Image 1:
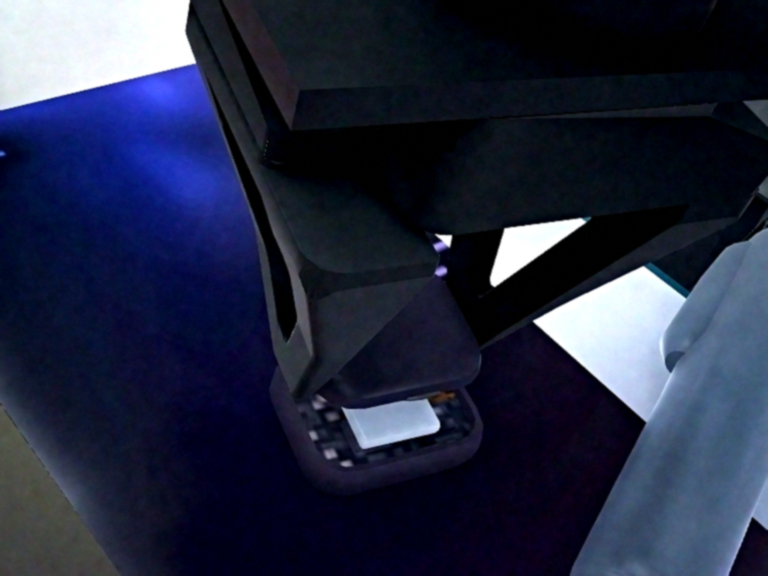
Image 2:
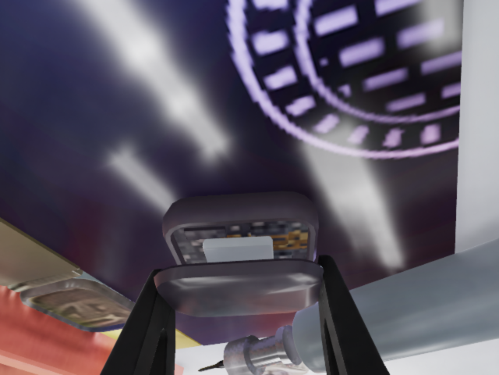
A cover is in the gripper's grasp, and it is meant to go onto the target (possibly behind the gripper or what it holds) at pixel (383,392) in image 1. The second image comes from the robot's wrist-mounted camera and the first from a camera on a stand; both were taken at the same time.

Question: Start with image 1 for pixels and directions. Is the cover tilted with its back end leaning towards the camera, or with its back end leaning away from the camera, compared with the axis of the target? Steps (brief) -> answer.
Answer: If it were straight, the cover would be seen about 45° from end-on
It's seen about 40° from end-on
Its back end leans 45 - 40 = 5° towards the camera, so its leading end points away from the camera
=> towards
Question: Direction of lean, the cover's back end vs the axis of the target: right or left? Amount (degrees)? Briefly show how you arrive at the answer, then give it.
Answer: Leading end at (381, 335)
10 mm back along its center line: (393, 308)
If it were straight, that would be at (390, 304)
The difference has a component of 3.4 px right
At about 4.52 px/mm, that's 3.4 / 4.52 = 0.8 mm
Its back end leans asin(0.8 / 10) = 5° that way, so its leading end points left
=> 5° right
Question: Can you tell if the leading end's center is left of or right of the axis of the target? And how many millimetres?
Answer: 4.4 mm left
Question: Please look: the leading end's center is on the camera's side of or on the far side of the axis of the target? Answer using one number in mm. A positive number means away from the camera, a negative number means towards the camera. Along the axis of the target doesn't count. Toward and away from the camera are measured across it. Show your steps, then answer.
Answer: Image 1: leading end at (381, 335), target at (383, 392)
Image 2: leading end at (241, 284), target at (240, 266)
Let g be the gap along the axis, d the offset away from image 1's camera, and s the offset to the right in image 1
s ≈ -4.4 mm
In image 1 it looks 12.1 mm out along the axis: 0.66 g + 0.75 d + 0.01 s = 12.1
In image 2 it looks 4.8 mm out along the axis: 0.89 g - 0.39 d + 0.24 s = 4.8
Solving: g = 9.9 mm, d = 7.5 mm
=> 7.5
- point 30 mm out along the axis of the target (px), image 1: (413, 300)
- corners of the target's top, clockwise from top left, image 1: (324, 360), (401, 346), (444, 424), (363, 442)
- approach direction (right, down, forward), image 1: [-0.21, 0.71, 0.67]
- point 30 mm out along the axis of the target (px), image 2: (240, 373)
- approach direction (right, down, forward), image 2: [-0.01, -0.78, 0.62]
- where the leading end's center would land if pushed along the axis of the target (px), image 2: (241, 252)
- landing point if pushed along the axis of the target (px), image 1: (372, 363)
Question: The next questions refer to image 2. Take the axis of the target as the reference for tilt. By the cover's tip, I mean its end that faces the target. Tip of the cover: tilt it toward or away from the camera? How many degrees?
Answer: Away, 6°
